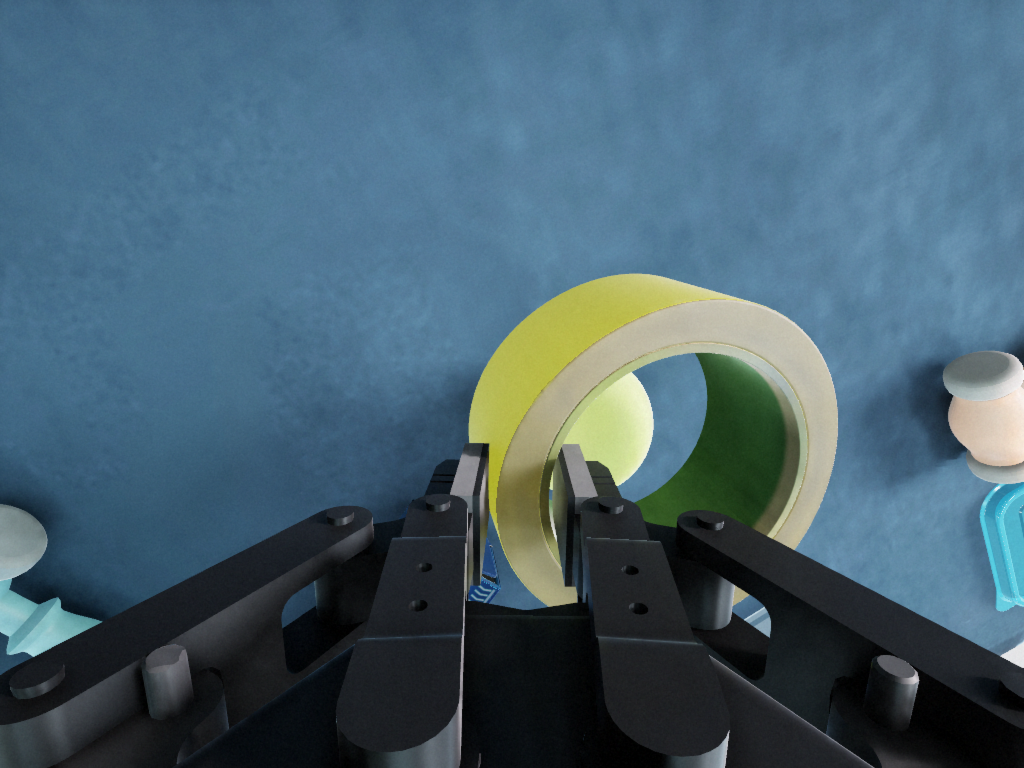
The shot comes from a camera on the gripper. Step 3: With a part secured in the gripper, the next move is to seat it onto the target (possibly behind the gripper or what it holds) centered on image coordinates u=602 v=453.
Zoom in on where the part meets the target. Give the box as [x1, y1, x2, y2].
[450, 190, 820, 560]
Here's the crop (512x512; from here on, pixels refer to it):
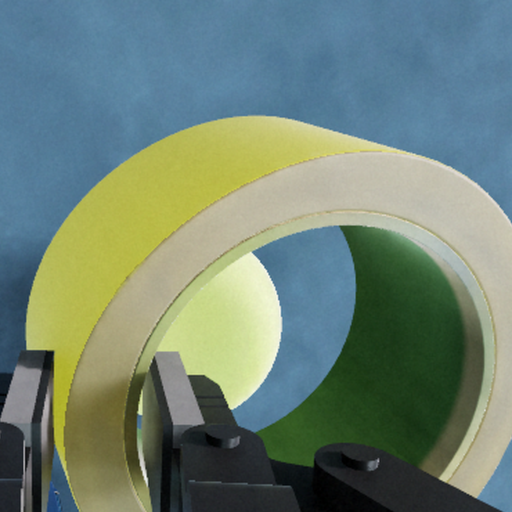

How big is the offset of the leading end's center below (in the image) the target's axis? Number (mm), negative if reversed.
-21.3

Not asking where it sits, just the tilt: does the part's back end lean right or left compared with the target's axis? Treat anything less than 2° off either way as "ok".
Right

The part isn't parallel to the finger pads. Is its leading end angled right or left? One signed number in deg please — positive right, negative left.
-13

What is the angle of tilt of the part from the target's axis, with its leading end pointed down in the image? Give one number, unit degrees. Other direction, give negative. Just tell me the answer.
0

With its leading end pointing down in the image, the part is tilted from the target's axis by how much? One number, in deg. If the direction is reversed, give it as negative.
0

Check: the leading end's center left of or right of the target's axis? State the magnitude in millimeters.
Left, 2.2 mm

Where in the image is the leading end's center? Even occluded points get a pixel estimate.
(224, 314)

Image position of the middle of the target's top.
(210, 364)

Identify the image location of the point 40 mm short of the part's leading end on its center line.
(296, 384)

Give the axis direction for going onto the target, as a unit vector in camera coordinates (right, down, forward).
[-0.17, -0.31, 0.94]

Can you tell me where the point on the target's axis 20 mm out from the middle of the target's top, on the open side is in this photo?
(234, 396)

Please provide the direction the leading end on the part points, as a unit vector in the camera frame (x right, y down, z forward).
[-0.22, -0.31, 0.92]

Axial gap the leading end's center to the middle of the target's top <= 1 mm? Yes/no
No

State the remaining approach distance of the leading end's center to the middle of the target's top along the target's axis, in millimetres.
14.4 mm

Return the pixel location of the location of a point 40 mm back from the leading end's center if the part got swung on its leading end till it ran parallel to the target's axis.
(288, 383)

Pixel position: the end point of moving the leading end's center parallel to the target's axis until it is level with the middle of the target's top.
(206, 295)
